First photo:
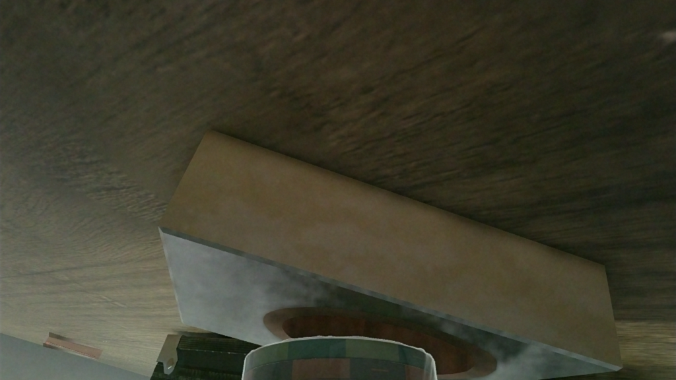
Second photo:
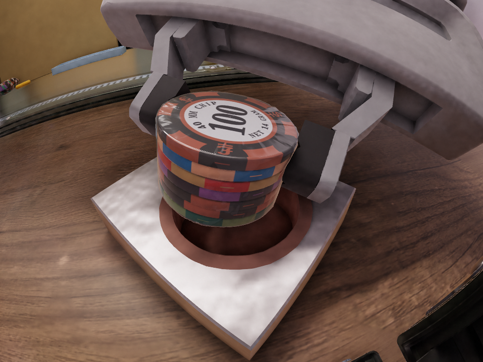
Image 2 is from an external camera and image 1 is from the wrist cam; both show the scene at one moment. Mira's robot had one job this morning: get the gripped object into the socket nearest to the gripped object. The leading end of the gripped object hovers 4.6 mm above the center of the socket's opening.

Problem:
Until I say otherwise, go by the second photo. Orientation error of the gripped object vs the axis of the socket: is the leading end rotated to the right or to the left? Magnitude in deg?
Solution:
11° left
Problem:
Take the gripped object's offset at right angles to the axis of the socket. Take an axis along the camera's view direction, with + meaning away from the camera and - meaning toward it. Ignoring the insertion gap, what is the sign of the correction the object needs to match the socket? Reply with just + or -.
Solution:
-
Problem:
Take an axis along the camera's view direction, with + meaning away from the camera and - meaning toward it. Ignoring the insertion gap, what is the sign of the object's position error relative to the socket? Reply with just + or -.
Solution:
+
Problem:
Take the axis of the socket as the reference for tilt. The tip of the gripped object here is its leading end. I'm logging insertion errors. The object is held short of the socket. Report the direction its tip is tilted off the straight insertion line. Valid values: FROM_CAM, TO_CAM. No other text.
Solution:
FROM_CAM
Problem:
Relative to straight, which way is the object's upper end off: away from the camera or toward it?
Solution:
Its upper end is off toward the camera.
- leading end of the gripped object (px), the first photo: [339, 360]
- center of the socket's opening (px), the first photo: [374, 348]
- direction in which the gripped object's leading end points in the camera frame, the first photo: [0.01, -0.80, 0.59]
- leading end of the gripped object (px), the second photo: [218, 181]
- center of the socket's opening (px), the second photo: [235, 200]
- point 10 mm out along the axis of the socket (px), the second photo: [234, 177]
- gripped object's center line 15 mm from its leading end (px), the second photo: [224, 144]
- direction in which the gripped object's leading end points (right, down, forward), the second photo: [-0.18, 0.74, 0.64]
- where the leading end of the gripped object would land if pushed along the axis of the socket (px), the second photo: [219, 191]
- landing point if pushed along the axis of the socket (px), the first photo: [343, 339]
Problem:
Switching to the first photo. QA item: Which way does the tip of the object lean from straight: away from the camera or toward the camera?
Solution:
The tip leans 3° away from the camera.
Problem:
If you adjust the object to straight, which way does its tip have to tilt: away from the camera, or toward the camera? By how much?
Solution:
Toward the camera, 3 degrees
